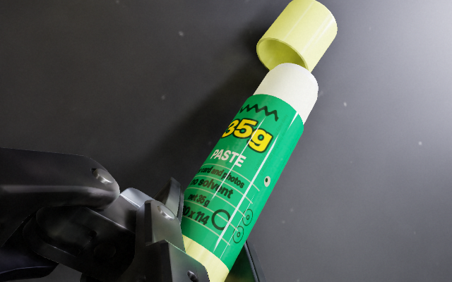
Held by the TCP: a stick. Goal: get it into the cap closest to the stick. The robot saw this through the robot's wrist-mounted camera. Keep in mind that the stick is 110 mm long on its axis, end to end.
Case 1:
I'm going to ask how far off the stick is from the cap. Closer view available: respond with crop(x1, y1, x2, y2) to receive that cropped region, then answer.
crop(160, 0, 410, 250)
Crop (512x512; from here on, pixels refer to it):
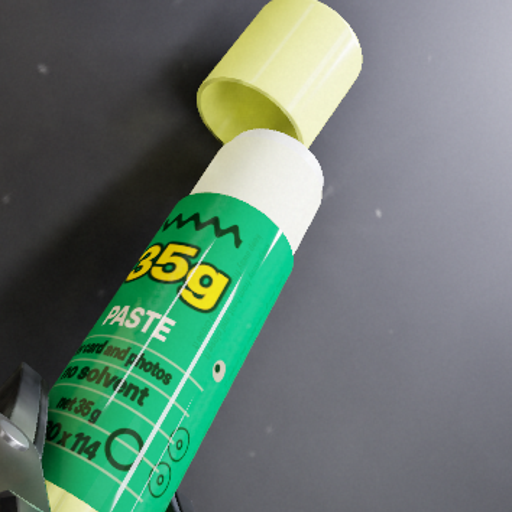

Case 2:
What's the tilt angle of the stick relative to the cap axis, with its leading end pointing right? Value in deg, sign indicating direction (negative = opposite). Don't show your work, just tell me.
-3

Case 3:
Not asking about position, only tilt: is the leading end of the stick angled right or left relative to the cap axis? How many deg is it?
3° left

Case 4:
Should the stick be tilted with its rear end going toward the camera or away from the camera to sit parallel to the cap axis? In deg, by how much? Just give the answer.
12° away

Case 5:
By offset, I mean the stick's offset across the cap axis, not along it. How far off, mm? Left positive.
-11 mm

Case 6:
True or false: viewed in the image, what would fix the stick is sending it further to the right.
False
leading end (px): (274, 169)
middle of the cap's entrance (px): (248, 125)
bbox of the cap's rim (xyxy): [200, 81, 298, 165]
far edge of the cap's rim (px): (232, 149)
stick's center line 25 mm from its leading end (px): (230, 241)
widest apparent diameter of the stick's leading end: 103 px
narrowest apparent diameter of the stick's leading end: 72 px
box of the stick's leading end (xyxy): [227, 127, 324, 207]
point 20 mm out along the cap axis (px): (203, 185)
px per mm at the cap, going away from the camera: 2.3
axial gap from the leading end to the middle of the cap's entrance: 6 mm
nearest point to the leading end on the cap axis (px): (235, 142)
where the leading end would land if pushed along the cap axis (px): (287, 151)
